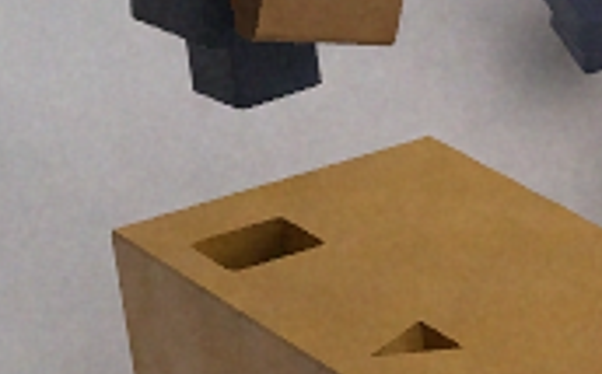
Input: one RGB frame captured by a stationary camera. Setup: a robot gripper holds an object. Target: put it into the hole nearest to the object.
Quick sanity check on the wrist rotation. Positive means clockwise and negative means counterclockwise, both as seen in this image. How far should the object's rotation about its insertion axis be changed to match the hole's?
6°
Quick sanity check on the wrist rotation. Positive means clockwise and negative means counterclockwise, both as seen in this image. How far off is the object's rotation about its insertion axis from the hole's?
-6°
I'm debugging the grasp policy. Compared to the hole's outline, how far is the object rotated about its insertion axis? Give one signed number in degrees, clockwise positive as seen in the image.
-6°
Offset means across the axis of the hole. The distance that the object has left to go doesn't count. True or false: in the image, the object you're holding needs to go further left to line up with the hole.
True
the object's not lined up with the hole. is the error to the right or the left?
to the right
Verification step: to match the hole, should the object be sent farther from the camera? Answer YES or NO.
YES
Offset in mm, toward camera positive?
7.6 mm
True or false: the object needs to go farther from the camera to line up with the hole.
True
